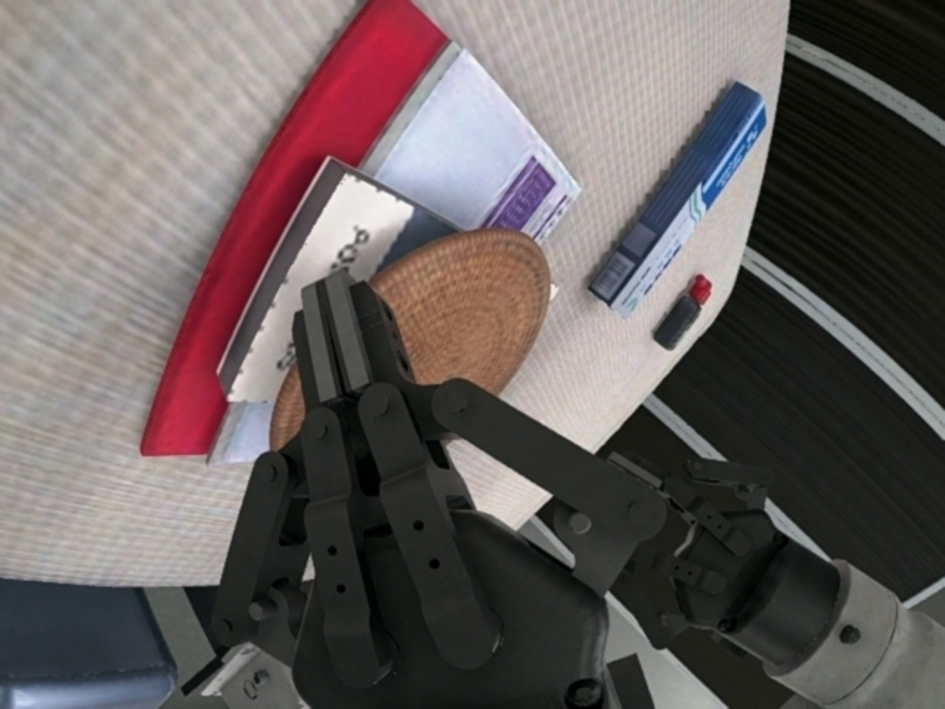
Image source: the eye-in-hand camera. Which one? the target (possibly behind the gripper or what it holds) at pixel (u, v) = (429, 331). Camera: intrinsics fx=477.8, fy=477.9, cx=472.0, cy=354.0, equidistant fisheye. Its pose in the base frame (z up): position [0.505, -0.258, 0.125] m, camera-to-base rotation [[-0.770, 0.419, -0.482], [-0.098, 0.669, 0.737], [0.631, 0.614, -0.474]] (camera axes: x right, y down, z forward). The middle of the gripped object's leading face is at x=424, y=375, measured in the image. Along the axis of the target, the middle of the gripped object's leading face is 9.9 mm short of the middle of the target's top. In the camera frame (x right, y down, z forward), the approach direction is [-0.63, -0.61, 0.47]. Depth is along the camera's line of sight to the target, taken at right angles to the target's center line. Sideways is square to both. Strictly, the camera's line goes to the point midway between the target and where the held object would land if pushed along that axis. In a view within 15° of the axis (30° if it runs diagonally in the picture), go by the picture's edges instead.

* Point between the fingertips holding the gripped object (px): x=340, y=308
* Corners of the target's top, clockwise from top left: x=347, y=170, x=560, y=288, x=471, y=409, x=225, y=402
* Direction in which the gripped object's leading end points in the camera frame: [-0.65, -0.63, 0.42]
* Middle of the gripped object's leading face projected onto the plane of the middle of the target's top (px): x=412, y=361

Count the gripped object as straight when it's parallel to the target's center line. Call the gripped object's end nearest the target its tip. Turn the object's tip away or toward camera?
away

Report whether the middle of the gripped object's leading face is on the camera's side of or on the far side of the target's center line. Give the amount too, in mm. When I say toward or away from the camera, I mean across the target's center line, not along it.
Far side, 9.1 mm

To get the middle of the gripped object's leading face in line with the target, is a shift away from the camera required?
No

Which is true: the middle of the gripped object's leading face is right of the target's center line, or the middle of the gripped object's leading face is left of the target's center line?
Left

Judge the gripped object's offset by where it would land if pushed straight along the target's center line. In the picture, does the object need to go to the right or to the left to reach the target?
It needs to go to the right.

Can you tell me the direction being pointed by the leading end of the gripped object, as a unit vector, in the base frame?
[0.04, -0.04, -1.00]

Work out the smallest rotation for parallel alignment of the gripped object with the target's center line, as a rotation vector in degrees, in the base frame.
[3, 2, 0]
